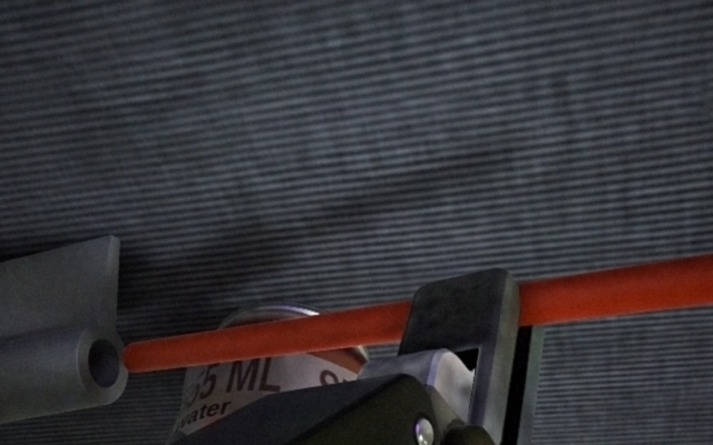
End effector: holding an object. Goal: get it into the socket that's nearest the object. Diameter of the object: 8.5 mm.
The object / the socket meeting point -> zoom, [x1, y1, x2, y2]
[50, 285, 210, 445]
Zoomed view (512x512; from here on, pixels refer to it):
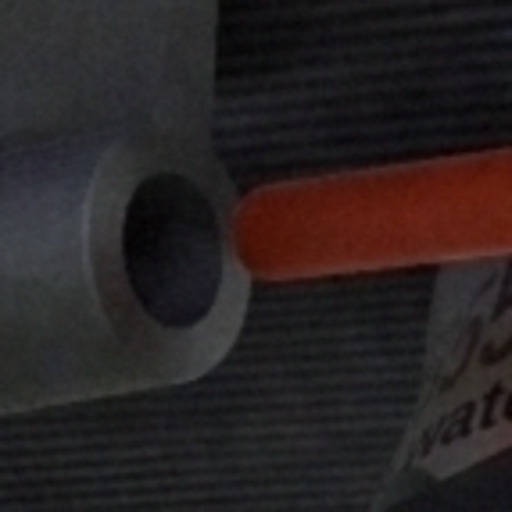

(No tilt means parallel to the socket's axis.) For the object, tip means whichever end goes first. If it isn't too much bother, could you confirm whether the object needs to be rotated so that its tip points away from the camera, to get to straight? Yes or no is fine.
No

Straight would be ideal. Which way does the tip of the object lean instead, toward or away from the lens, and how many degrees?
Away from the lens, 18°

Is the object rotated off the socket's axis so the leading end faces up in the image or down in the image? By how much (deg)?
up, 2°

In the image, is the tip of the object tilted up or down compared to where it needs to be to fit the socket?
up

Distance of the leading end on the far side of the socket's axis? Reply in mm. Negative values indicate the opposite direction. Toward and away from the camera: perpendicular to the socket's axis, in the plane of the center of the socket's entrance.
2.2

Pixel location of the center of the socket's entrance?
(173, 249)

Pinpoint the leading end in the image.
(269, 232)

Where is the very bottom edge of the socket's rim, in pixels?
(186, 328)

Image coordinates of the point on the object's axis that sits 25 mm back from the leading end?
(461, 206)

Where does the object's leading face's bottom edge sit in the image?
(276, 280)

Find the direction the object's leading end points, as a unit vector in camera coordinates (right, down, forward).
[-0.80, 0.19, 0.57]

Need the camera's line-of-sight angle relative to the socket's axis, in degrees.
54°

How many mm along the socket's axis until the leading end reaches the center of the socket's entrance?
8.5 mm

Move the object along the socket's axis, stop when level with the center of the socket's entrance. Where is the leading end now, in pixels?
(189, 248)
